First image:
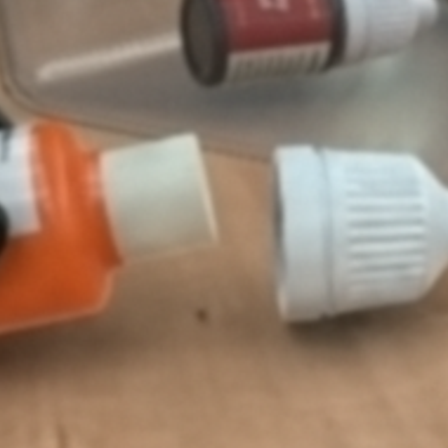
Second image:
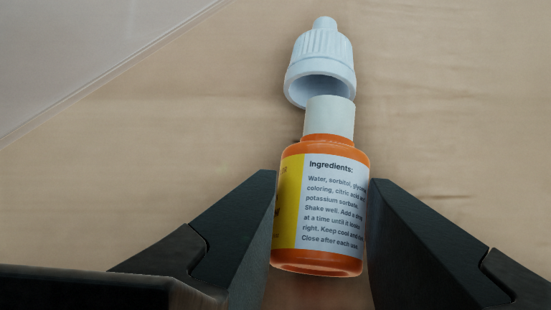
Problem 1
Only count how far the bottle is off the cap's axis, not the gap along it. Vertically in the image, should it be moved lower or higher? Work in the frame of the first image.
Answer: Lower
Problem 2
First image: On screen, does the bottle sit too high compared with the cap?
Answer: Yes
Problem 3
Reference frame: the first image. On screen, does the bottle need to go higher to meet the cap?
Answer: No
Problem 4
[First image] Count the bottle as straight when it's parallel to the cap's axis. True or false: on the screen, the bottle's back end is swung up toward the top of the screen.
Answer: False
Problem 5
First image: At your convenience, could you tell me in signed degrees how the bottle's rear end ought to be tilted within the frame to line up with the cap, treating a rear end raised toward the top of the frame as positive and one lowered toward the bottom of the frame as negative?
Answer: +9°
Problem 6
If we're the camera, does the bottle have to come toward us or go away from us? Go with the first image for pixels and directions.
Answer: away from us
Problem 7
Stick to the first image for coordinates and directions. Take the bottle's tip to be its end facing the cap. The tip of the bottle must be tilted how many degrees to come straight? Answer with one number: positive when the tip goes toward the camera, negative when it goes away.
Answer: -4°
